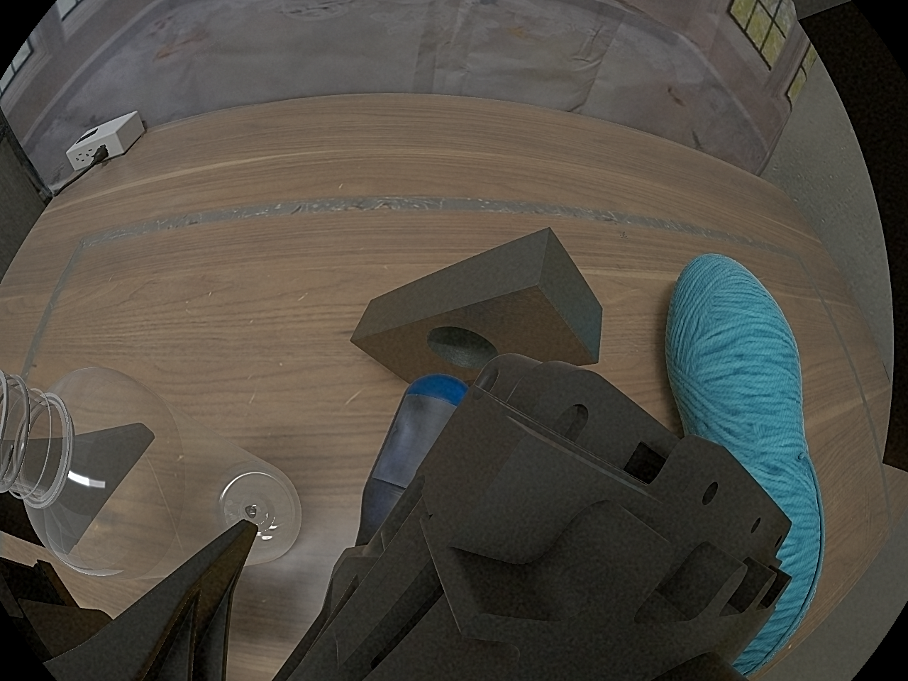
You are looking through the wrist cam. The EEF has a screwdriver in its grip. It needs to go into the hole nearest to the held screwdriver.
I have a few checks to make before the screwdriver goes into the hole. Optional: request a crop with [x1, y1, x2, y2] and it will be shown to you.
[390, 310, 580, 500]
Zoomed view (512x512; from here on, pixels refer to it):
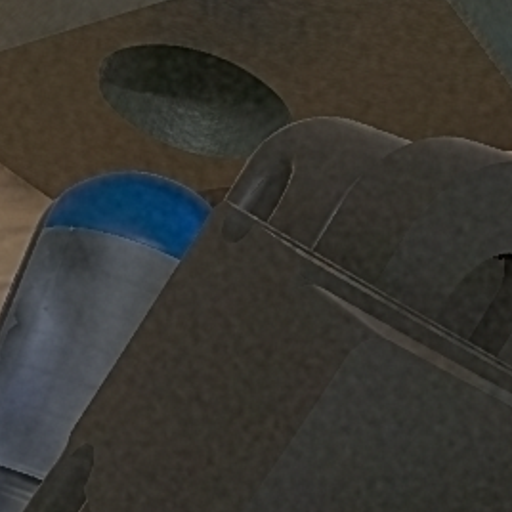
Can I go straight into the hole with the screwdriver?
Yes. It's lined up and straight, so guide it straight in.
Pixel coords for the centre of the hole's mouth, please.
(193, 105)
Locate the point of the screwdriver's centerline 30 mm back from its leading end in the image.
(101, 359)
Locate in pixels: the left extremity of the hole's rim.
(97, 72)
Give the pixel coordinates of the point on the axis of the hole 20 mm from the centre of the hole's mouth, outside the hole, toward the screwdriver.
(158, 207)
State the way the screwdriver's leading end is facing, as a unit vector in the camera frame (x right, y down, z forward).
[0.31, -0.81, 0.50]
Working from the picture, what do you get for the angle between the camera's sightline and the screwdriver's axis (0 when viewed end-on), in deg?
66°
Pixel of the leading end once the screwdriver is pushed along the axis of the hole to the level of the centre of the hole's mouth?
(192, 106)
